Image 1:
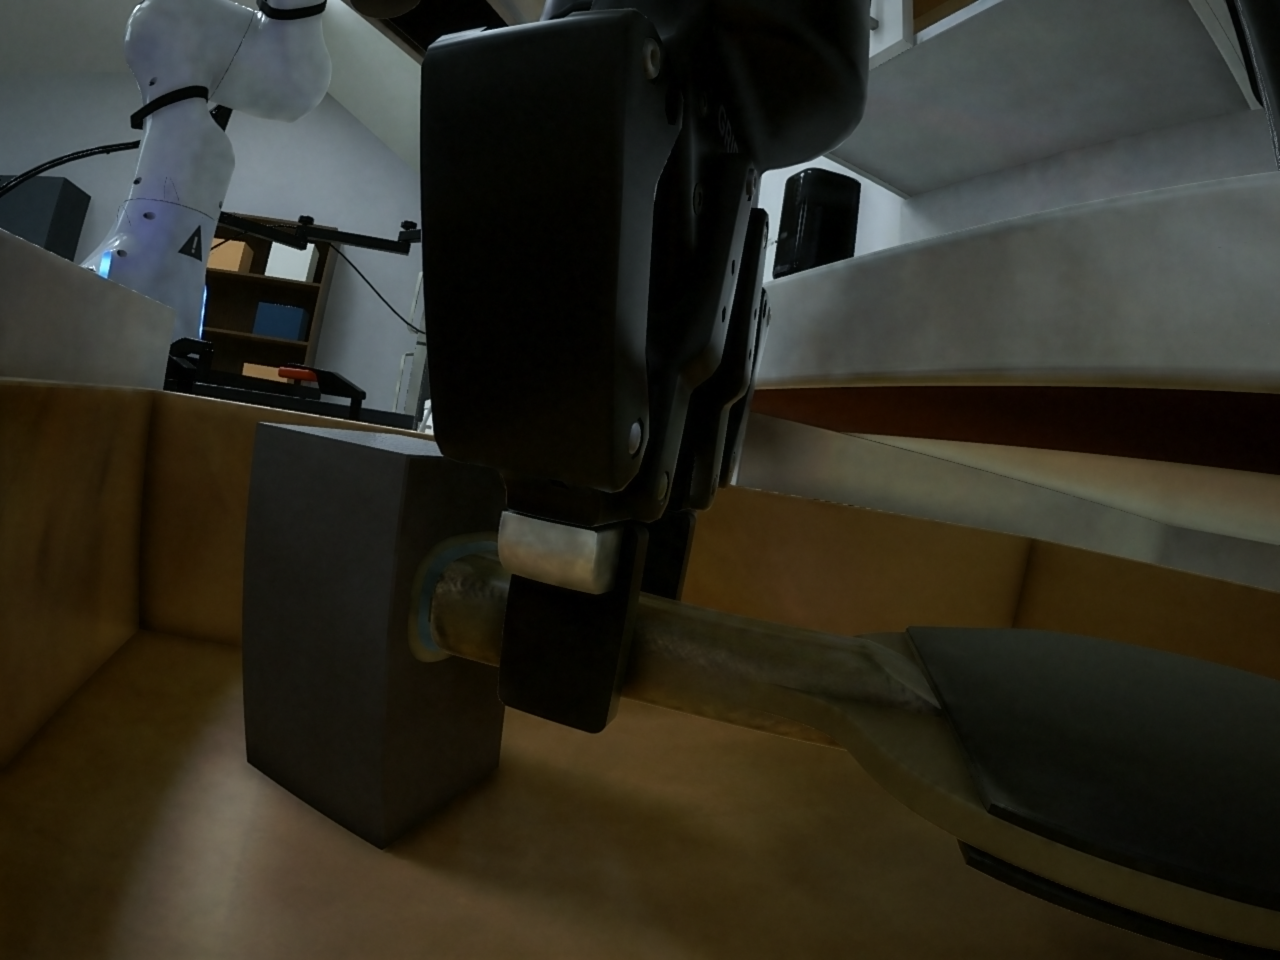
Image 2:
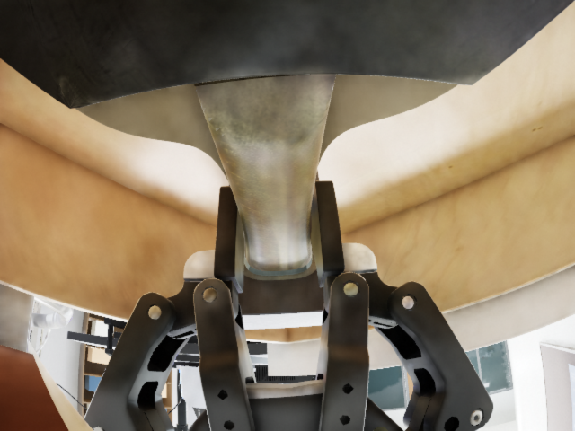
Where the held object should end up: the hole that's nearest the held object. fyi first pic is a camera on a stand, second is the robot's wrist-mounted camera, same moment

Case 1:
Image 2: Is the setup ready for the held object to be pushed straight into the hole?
Yes. It's lined up and straight, so slide it straight in.
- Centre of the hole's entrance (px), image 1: (466, 594)
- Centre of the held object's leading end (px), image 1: (469, 596)
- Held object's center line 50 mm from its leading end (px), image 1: (681, 654)
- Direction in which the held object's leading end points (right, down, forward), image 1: [-0.94, -0.17, 0.30]
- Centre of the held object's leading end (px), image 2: (277, 251)
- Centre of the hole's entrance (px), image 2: (277, 252)
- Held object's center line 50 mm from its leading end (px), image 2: (274, 195)
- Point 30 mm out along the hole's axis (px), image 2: (276, 223)
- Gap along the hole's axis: 0.9 mm
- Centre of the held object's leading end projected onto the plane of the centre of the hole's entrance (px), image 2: (277, 252)
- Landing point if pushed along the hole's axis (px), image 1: (466, 595)

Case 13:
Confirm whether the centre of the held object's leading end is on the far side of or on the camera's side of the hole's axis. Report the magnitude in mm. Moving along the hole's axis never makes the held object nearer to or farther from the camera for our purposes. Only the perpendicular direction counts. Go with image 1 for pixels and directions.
Camera's side, 0.1 mm

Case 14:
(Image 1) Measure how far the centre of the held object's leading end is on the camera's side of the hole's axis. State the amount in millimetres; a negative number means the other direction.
0.1
